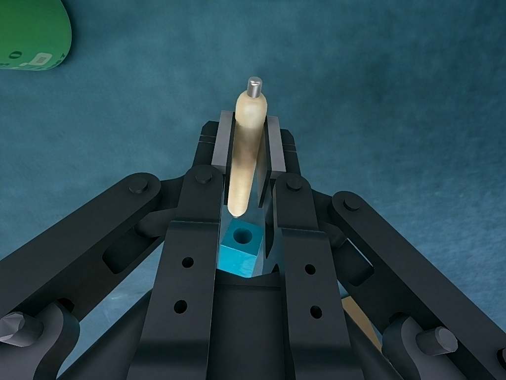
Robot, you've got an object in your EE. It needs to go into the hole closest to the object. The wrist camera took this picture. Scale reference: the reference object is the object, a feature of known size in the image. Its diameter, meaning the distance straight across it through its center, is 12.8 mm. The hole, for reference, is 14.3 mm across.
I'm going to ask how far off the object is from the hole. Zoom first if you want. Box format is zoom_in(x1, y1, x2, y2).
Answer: zoom_in(180, 130, 290, 240)
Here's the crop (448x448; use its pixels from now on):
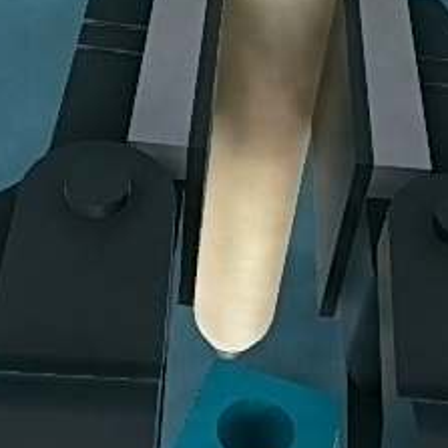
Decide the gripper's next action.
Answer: Swing the object's back end 9 degrees farther from the camera, pivoting on its leading end. Shift the object 7.0 mm right and 1.4 mm closer to the camera. Then push it straight in.
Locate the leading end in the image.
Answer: (228, 351)
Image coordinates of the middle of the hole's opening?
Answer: (255, 430)
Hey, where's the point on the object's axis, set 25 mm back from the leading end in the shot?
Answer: (240, 266)
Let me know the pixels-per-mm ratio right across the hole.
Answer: 5.5
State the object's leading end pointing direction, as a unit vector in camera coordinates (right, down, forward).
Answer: [-0.13, 0.60, 0.79]
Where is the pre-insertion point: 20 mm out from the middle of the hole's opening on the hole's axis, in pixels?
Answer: (268, 360)
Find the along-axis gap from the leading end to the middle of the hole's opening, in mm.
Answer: 18.9
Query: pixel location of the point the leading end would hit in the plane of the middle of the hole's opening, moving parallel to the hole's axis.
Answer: (218, 418)
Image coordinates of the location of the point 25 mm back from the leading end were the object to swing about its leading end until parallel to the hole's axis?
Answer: (242, 246)
